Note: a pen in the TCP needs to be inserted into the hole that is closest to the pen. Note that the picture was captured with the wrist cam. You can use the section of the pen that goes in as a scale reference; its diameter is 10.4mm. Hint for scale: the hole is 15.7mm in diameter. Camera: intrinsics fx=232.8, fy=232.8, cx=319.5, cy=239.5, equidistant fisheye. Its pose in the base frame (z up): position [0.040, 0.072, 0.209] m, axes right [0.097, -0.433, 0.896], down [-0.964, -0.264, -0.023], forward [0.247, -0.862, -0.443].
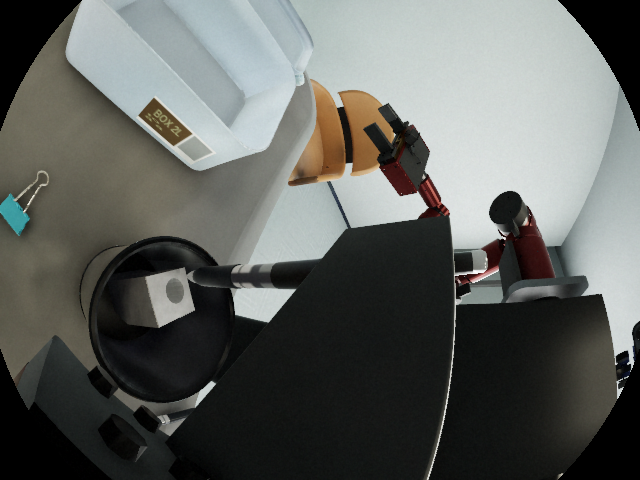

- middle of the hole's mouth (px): (175, 290)
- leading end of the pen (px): (188, 276)
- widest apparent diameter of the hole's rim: 26 px
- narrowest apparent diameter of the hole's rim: 18 px
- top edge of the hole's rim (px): (173, 277)
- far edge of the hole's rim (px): (183, 289)
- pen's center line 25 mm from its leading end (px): (208, 276)
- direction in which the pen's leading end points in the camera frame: [-0.85, 0.12, 0.52]
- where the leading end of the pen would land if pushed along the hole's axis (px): (177, 277)
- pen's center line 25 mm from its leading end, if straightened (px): (219, 272)
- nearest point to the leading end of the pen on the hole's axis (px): (186, 290)
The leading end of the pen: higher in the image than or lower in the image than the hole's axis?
higher
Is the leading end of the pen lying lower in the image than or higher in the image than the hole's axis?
higher
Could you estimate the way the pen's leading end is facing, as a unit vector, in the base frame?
[-0.07, -0.11, -0.99]
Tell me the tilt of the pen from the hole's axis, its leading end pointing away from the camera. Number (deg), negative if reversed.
+20
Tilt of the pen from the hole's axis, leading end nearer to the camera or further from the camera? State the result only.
further
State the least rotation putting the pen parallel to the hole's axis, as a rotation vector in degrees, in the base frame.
[18, 8, -2]
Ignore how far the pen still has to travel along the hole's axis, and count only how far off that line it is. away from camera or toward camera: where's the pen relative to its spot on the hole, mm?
away from camera, 4 mm
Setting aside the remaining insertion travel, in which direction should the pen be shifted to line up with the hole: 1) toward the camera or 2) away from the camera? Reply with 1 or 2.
1
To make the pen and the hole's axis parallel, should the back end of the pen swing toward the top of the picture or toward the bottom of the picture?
up
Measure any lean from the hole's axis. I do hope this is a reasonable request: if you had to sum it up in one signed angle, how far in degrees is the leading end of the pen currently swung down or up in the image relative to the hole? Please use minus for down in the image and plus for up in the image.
+4°
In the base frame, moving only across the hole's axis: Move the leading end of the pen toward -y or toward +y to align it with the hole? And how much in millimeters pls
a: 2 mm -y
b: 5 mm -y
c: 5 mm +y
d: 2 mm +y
d
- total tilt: 20°
